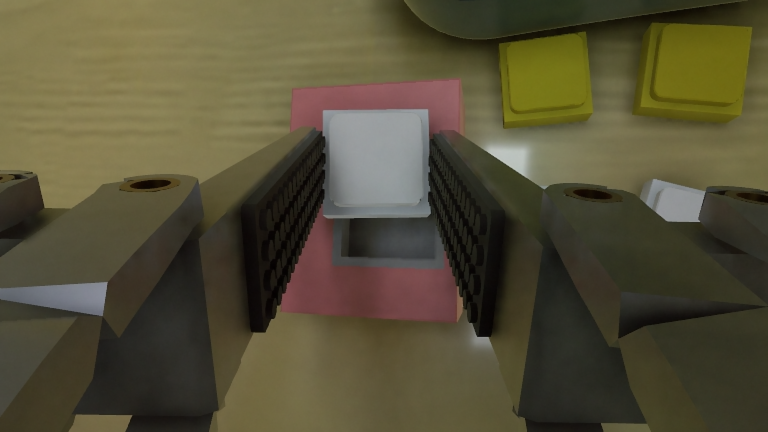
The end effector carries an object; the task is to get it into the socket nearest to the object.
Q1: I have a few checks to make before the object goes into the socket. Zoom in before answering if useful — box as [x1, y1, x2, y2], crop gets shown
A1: [230, 60, 510, 340]
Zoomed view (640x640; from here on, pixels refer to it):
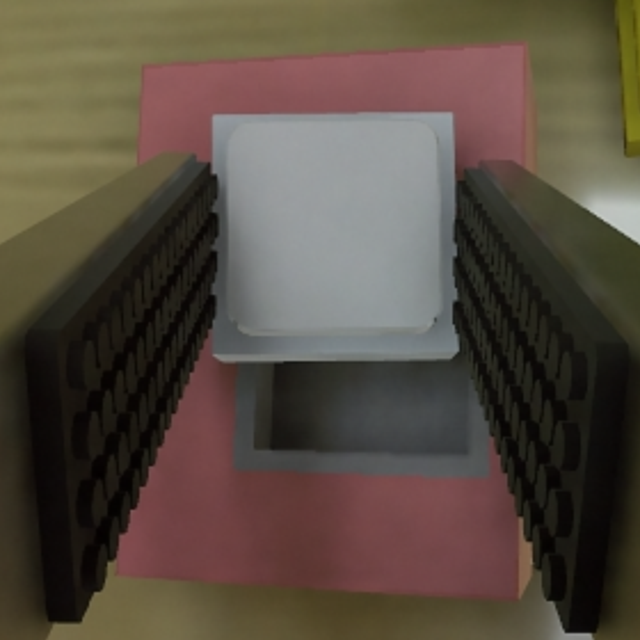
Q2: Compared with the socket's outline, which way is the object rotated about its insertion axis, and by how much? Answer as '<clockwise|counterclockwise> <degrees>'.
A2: counterclockwise 3
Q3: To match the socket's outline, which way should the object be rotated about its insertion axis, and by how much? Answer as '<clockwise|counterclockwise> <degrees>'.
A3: clockwise 3
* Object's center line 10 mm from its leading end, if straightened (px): x=315, y=231
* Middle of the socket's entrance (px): x=361, y=343
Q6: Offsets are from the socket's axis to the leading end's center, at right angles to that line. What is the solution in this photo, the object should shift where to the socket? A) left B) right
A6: B
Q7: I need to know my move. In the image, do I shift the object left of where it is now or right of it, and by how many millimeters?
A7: Right of it, 1 mm
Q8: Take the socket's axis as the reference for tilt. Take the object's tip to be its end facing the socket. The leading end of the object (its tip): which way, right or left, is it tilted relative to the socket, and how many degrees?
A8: Left, 13°
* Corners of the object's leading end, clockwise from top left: x=220, y=137, x=446, y=135, x=451, y=359, x=220, y=362
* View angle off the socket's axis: 14 degrees
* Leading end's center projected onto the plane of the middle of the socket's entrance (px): x=356, y=265
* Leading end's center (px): x=334, y=247
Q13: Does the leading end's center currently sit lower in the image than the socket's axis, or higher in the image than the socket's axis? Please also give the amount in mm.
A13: Higher, 12 mm
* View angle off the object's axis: 12 degrees
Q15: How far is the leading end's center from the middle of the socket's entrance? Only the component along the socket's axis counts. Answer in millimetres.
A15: Hard to tell from nearly end-on: roughly 0 to 16 mm. A look from the side would help.
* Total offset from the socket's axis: 12 mm
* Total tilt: 13 degrees
